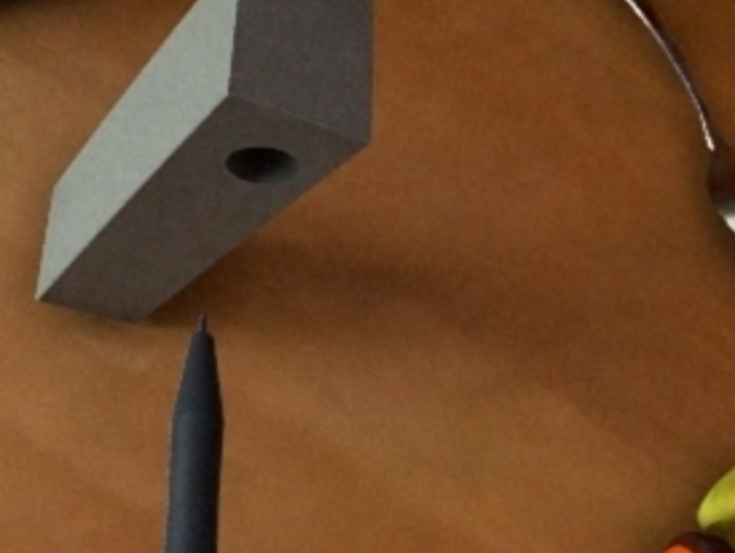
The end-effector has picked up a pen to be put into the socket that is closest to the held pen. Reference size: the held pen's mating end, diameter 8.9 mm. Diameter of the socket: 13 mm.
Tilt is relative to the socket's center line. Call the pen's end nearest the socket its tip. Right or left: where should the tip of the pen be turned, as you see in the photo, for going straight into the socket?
right
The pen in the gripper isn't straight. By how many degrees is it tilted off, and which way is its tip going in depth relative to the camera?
4°, tip away from the camera
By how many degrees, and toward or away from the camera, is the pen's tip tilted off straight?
4 degrees, away from the camera.
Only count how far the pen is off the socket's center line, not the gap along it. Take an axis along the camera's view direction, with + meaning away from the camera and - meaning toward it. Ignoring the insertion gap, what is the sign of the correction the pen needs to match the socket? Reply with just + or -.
-
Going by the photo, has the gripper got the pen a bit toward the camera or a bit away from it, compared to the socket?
A bit away from the camera, 7 mm.
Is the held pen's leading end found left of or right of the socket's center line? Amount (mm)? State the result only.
8 mm left
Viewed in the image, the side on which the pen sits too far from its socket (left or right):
Left
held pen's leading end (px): (204, 311)
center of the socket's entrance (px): (262, 165)
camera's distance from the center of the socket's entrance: 18.1 cm
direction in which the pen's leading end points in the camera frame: [0.03, -0.94, 0.34]
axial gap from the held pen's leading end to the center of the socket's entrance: 26 mm
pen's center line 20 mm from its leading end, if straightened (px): (193, 422)
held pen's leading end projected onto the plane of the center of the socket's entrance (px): (216, 180)
